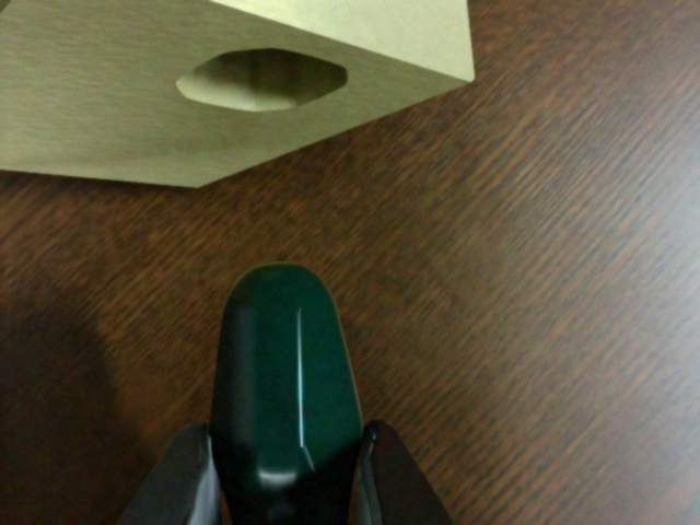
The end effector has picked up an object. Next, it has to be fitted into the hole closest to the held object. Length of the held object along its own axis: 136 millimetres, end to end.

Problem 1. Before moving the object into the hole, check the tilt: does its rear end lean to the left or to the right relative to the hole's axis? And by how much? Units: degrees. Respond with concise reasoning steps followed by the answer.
Leading end at x=277, y=262
30 mm back along its center line: x=289, y=483
If it were straight, that would be at x=294, y=487
The difference has a component of 4.6 px to the left
At about 7.53 px/mm, that's 4.6 / 7.53 = 0.6 mm
Its rear end leans asin(0.6 / 30) = 1° that way, so its leading end points to the right
Answer: left, 1 deg
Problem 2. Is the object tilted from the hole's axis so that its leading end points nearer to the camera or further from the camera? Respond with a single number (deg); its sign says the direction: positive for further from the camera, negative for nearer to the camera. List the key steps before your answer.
Leading end at x=277, y=262
30 mm back along its center line: x=289, y=483
If it were straight, that would be at x=294, y=487
The difference has a component of 4.2 px further from the camera
At about 1.62 px/mm, that's 4.2 / 1.62 = 2.6 mm
Its rear end leans asin(2.6 / 30) = 5° that way, so its leading end points nearer to the camera
Answer: -5
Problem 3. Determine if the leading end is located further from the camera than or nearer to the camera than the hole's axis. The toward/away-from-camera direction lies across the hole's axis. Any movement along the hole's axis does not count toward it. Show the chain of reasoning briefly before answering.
Leading end at x=277, y=262, hole at x=263, y=83
Gap along the axis ≈ 23.4 mm
Pushed straight in, it lands at x=265, y=95
Its miss has a component of 11.7 px further from the camera
Scale that way ≈ 2.6 px/mm
Offset = 11.7 / 2.6 = 4.5 mm
Answer: further
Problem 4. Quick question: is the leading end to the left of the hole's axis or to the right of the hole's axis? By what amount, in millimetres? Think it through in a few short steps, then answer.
Leading end at x=277, y=262, hole at x=263, y=83
Gap along the axis ≈ 23.4 mm
Pushed straight in, it lands at x=265, y=95
Its miss has a component of 0.6 px to the right
Scale that way ≈ 7.39 px/mm
Offset = 0.6 / 7.39 = 0.1 mm
Answer: right, 0.1 mm
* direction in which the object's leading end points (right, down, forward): [-0.06, -1.00, 0.01]
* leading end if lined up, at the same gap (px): x=276, y=258
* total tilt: 5 deg
